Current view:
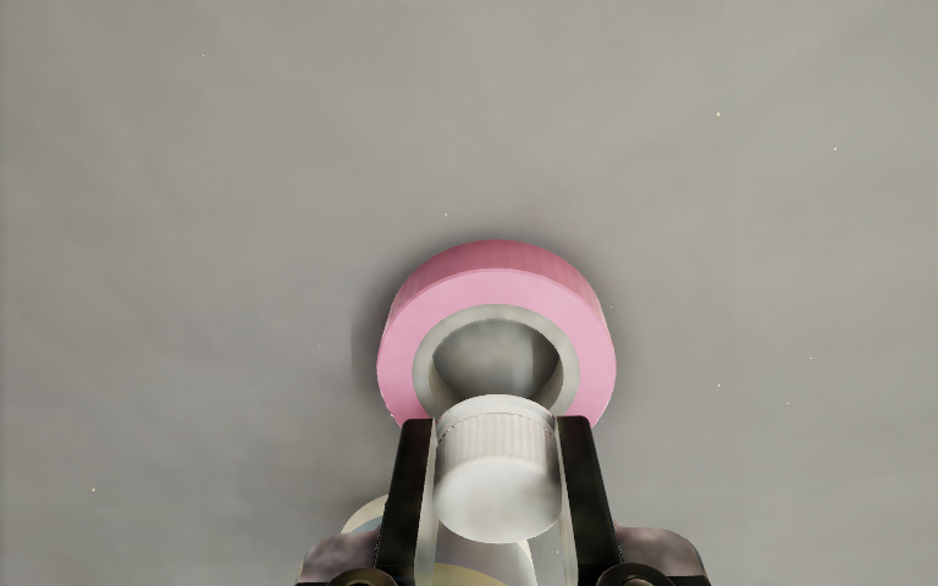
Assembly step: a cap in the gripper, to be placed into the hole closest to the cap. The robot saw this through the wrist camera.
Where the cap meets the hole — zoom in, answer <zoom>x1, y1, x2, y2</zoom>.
<zoom>340, 240, 650, 550</zoom>
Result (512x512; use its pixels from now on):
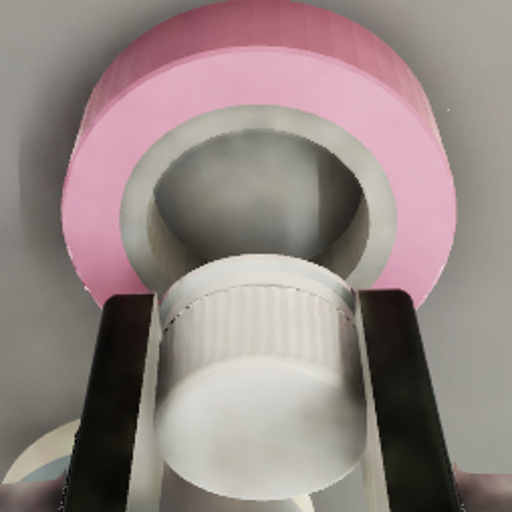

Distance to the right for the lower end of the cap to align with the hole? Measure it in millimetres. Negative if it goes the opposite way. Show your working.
Leading end at (260, 330), hole at (257, 226)
Gap along the axis ≈ 9.8 mm
Pushed straight in, it lands at (259, 282)
Its miss has a component of 1.6 px to the right
Scale that way ≈ 7.5 px/mm
Offset = 1.6 / 7.5 = 0.2 mm
Answer: -0.2

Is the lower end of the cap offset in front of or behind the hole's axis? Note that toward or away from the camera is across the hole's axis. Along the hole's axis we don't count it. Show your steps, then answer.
Leading end at (260, 330), hole at (257, 226)
Gap along the axis ≈ 9.8 mm
Pushed straight in, it lands at (259, 282)
Its miss has a component of 56.2 px away from the viewer
Scale that way ≈ 6.13 px/mm
Offset = 56.2 / 6.13 = 9.2 mm
Answer: Behind

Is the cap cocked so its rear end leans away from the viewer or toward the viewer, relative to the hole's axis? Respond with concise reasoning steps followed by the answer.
If it were straight, the cap would be seen about 40° from end-on
It's seen about 48° from end-on
Its rear end leans 48 - 40 = 8° away from the viewer, so its leading end points toward the viewer
Answer: Away

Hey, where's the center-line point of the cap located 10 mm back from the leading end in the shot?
(261, 393)

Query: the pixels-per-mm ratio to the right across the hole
7.6

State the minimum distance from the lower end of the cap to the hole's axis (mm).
9.2 mm
